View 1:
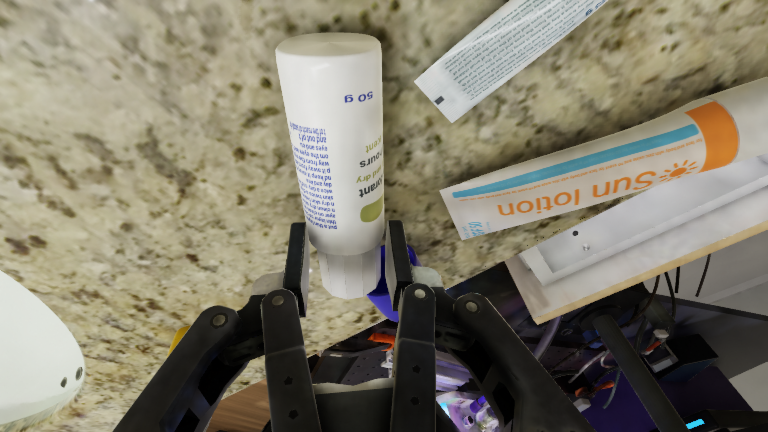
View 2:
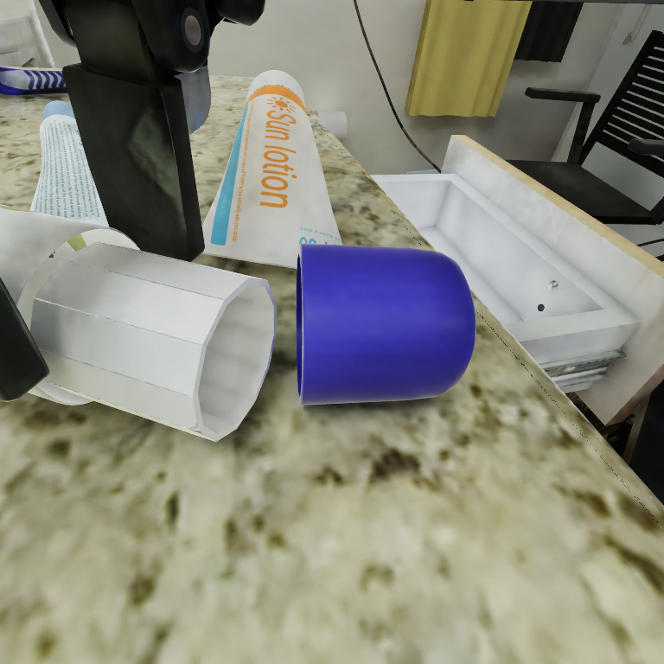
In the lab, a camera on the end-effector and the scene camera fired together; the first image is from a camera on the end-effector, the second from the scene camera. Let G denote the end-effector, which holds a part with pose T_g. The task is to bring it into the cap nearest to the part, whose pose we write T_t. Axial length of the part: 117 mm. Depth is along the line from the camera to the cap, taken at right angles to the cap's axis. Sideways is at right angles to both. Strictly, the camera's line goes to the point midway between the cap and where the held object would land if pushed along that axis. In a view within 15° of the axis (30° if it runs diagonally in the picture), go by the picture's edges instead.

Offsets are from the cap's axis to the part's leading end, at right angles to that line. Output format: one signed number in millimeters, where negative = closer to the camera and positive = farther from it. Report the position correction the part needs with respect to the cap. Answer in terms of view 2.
17

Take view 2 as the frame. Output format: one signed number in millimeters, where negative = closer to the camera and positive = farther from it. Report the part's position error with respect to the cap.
-17

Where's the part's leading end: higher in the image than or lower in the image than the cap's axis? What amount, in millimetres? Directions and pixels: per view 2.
7 mm lower

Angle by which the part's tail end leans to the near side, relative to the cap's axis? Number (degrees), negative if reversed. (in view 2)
-19

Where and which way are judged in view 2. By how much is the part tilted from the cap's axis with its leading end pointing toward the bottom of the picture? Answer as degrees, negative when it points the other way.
+14

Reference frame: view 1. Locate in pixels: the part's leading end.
(351, 275)

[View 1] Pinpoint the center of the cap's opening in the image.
(386, 267)

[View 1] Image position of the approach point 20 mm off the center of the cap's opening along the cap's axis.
(371, 247)

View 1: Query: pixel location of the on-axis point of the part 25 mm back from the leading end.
(348, 242)

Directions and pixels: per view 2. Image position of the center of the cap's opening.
(299, 325)

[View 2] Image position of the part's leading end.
(242, 358)

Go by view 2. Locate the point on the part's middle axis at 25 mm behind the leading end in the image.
(134, 328)

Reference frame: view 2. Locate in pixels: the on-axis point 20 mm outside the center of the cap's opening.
(213, 325)

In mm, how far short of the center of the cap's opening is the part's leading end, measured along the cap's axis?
12 mm

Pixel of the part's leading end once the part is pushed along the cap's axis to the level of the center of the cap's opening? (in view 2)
(302, 358)

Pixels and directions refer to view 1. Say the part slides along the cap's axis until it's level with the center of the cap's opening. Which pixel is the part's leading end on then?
(360, 286)
